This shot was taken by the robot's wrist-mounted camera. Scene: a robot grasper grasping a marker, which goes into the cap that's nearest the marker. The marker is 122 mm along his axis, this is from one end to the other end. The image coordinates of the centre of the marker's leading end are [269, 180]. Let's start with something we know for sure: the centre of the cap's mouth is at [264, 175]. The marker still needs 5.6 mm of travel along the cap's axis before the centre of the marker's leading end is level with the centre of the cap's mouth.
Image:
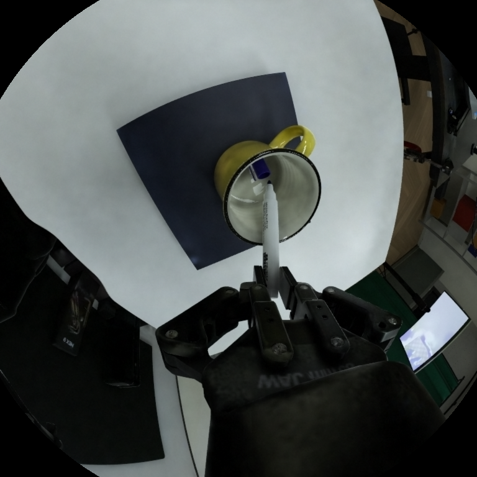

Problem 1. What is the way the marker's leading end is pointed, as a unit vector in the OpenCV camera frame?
[0.05, -0.93, 0.37]
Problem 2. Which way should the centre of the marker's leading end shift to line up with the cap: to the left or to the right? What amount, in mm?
3 mm left
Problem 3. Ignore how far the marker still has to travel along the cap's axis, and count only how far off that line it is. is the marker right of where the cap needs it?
yes
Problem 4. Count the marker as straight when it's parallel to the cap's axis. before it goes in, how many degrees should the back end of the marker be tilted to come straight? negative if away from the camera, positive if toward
-19°
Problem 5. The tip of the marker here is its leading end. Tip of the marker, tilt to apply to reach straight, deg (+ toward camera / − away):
19°
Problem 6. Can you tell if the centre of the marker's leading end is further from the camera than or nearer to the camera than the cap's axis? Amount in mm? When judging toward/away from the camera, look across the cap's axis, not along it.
Hard to tell from this view: probably between 5 mm nearer and 6 mm further. A closer look or another angle would help.
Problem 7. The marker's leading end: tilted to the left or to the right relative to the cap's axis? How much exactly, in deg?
17° right
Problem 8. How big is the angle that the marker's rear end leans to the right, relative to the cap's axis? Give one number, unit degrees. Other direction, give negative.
-17
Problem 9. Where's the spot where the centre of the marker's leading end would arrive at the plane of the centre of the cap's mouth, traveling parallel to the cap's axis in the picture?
[267, 176]
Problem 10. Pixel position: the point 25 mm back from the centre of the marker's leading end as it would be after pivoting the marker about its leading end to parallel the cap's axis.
[278, 200]
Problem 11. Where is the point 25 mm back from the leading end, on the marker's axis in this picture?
[269, 199]
